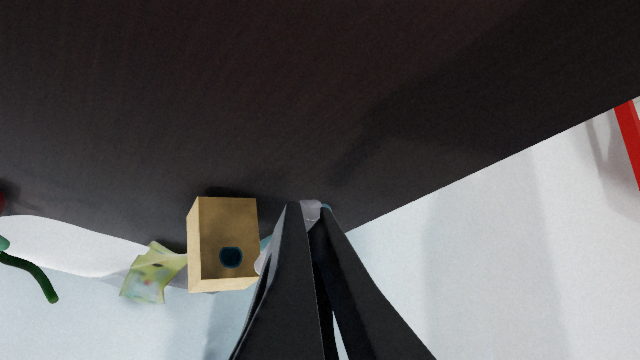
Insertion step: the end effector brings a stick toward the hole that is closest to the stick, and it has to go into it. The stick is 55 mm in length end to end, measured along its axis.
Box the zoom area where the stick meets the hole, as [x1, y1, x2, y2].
[190, 230, 290, 330]
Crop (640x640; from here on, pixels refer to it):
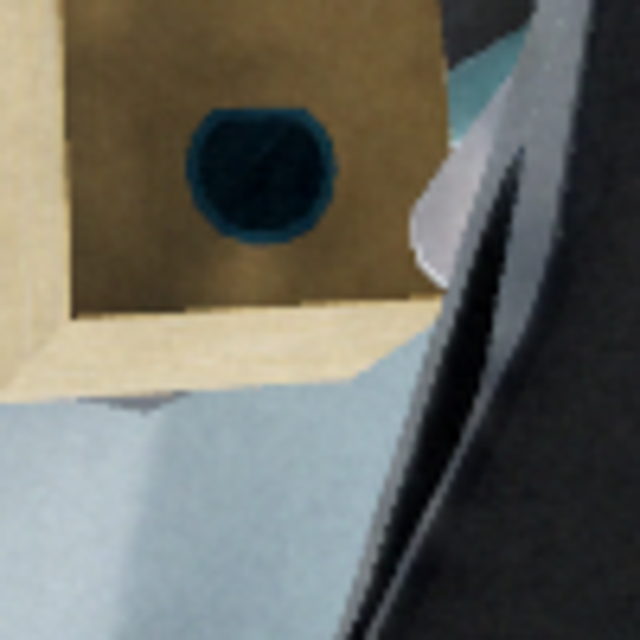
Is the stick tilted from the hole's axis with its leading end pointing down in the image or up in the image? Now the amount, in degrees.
Hard to tell from this view: probably between 15.0° up and 22.0° down. I'd look again from closer, or from another side.
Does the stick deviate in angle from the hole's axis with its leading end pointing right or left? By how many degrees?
Hard to tell from this view: somewhere between 0.0° and 37.0° right. I'd look again from closer, or from another side.
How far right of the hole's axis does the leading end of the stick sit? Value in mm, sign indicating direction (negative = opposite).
8
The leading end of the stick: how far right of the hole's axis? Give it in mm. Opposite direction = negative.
8
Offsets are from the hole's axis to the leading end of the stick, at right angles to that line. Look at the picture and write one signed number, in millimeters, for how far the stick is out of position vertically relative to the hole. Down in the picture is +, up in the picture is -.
+9 mm
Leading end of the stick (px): [473, 231]
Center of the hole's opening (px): [262, 168]
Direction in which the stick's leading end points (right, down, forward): [-0.34, 0.46, 0.82]
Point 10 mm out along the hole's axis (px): [302, 129]
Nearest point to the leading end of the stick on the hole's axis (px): [359, 72]
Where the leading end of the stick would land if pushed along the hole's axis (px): [363, 311]
